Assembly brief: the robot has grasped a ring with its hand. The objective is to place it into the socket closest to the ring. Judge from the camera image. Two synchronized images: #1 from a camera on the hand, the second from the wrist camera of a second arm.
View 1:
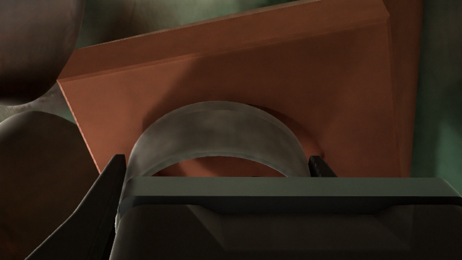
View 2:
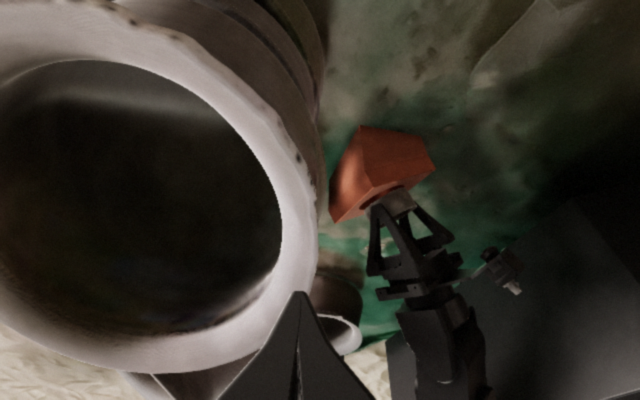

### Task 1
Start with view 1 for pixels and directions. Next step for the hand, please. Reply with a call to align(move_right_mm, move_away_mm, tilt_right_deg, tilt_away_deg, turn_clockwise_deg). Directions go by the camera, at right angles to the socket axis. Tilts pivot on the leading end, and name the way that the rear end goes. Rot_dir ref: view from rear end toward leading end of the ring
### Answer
align(5.8, 6.1, -3, 2, 0)
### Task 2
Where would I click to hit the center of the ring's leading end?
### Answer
(218, 177)
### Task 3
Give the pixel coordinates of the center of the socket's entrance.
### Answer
(235, 181)
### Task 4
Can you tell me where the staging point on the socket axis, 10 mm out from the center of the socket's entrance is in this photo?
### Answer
(234, 202)
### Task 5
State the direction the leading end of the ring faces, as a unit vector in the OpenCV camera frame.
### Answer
[-0.02, -0.54, 0.84]
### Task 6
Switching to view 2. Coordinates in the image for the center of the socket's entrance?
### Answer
(381, 197)
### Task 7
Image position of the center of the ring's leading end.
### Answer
(384, 200)
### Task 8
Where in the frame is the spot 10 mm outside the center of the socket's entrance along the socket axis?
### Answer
(385, 204)
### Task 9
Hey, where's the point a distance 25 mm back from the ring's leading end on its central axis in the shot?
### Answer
(395, 217)
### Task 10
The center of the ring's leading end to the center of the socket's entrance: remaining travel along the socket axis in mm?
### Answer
5.7 mm
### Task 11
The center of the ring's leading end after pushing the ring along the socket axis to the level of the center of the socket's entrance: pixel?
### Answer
(382, 195)
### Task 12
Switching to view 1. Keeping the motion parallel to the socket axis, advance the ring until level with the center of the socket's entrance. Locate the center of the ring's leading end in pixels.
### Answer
(219, 166)
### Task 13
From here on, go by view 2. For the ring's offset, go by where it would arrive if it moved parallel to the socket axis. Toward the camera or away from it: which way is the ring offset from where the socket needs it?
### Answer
Toward
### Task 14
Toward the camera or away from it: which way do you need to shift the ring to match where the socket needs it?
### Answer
Away
